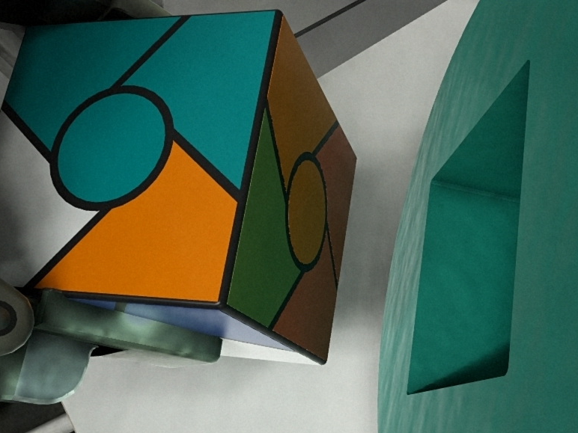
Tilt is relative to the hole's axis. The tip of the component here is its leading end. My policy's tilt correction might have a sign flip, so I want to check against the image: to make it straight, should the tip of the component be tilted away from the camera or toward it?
The tip should be tilted away from the camera.
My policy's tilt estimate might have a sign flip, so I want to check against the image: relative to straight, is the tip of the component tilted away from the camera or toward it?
The tip is tilted toward the camera.
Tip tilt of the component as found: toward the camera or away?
As found, the tip is tilted 24° toward the camera.
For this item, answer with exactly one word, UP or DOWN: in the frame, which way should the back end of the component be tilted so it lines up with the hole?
UP
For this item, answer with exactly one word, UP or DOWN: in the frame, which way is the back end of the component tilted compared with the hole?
DOWN
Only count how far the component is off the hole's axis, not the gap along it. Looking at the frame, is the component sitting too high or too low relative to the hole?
Too high
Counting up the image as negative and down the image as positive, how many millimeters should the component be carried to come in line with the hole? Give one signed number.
+2.0 mm
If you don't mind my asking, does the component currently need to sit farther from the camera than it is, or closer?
farther
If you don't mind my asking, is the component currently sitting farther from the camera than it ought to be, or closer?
closer
